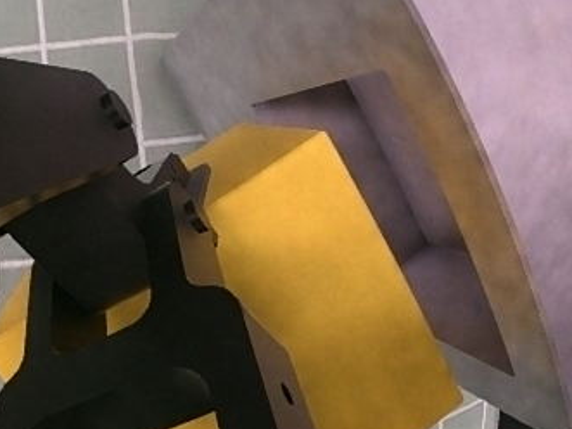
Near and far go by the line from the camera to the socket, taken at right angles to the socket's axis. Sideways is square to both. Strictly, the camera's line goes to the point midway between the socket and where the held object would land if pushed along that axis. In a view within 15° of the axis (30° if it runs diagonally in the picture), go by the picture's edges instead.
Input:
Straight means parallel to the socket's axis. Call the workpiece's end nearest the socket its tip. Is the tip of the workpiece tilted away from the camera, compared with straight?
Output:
No
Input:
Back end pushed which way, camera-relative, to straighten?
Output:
Toward the camera.
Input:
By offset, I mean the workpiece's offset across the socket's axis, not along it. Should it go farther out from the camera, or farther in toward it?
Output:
Farther in toward the camera, 6.6 mm.
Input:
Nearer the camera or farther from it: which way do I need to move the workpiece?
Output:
Nearer the camera.
